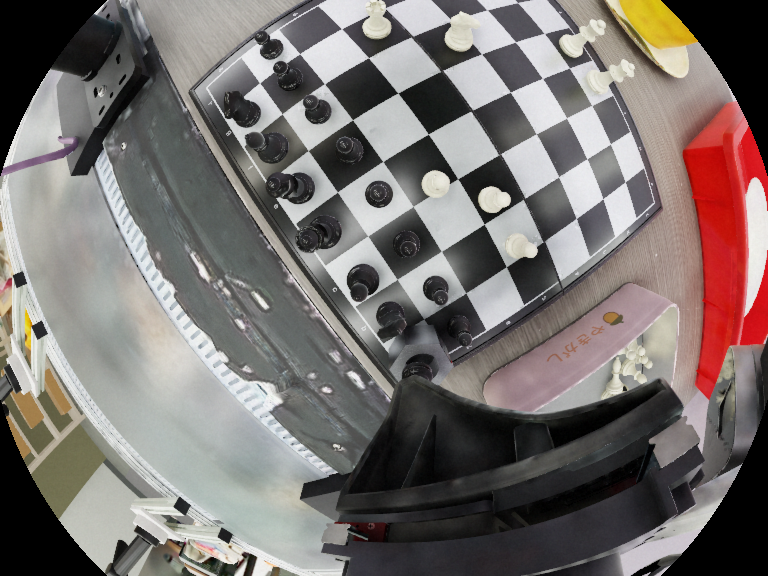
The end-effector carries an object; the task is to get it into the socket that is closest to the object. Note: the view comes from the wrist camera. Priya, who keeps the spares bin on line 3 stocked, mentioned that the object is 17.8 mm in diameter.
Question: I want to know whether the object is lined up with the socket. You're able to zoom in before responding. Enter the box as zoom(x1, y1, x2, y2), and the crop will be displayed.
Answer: zoom(350, 330, 450, 430)
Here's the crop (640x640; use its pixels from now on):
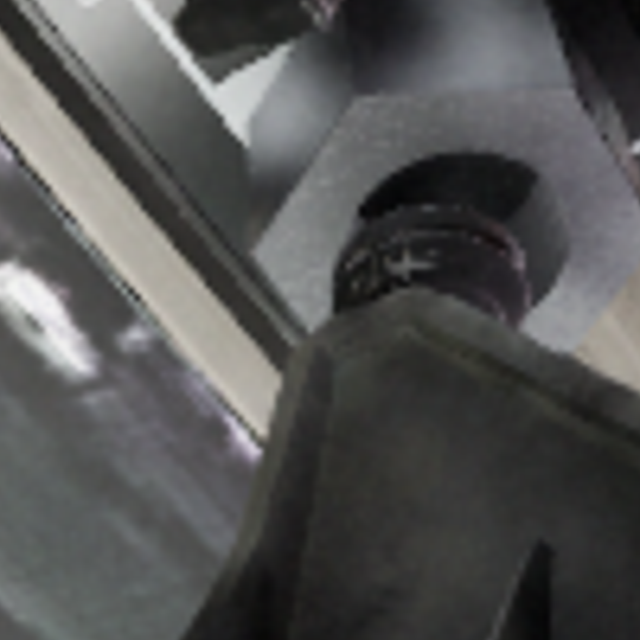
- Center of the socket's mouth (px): (459, 247)
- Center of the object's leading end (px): (426, 268)
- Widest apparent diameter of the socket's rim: 227 px
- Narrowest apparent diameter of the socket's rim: 184 px
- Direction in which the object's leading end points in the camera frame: [0.02, -0.49, 0.87]
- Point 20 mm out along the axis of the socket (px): (484, 378)
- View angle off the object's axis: 47°
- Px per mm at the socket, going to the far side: 8.8
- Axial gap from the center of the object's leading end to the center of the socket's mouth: 3.5 mm
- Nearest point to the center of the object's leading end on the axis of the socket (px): (463, 268)
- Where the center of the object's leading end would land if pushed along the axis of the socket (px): (422, 247)
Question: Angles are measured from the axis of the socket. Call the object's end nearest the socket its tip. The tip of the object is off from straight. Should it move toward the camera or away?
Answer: away
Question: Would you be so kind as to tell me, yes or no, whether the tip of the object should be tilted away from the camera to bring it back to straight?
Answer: Yes
